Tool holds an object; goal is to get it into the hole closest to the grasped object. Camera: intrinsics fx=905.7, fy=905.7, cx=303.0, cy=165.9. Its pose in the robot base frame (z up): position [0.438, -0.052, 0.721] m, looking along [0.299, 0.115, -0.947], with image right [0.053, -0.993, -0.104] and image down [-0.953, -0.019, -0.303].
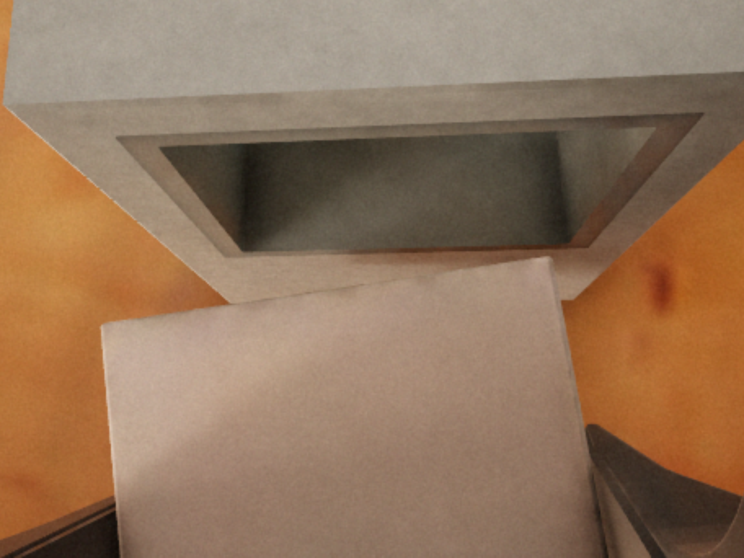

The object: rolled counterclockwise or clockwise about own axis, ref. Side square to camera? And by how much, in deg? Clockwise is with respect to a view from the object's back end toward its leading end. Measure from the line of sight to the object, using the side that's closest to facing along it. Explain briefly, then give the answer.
Across its leading end, its midline runs from [186, 322] to [552, 268]
Square to the camera, that would run from [175, 322] to [548, 271]
So it's rolled about 11° counterclockwise
Answer: 11° counterclockwise
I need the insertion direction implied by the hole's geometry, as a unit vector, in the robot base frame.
[1.00, 0.06, 0.00]
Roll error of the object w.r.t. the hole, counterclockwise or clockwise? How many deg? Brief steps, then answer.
Across its leading end, its midline runs from [186, 322] to [552, 268]
Matched to the hole, that would run from [176, 322] to [549, 270]
So it's rolled about 9° counterclockwise
Answer: 9° counterclockwise
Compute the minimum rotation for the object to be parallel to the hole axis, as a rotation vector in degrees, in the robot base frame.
[0, 7, -7]
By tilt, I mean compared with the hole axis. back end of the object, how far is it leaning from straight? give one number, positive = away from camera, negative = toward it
+7°
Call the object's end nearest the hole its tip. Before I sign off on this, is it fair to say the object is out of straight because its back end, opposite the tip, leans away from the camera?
Yes
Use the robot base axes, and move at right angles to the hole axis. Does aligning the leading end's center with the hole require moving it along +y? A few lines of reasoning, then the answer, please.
Move right ≈ 6.8 mm, along [0.06, -1.00, -0.02]
Move farther from the camera ≈ -5.3 mm, along [0.00, 0.02, -1.00]
y: 6.8 × -1.0 + -5.3 × 0.02 = -6.9 mm
Answer: No
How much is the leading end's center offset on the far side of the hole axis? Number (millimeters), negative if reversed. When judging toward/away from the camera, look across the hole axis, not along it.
5.3
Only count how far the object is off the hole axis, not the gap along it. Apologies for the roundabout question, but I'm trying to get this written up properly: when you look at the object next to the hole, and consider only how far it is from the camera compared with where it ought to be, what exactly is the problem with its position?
It's too far from the camera
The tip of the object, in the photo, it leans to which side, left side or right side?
left
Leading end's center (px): [360, 297]
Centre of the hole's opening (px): [401, 204]
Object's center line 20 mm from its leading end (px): [379, 428]
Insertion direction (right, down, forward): [0.00, -0.95, 0.31]
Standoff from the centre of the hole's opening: 13.4 mm
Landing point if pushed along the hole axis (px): [358, 214]
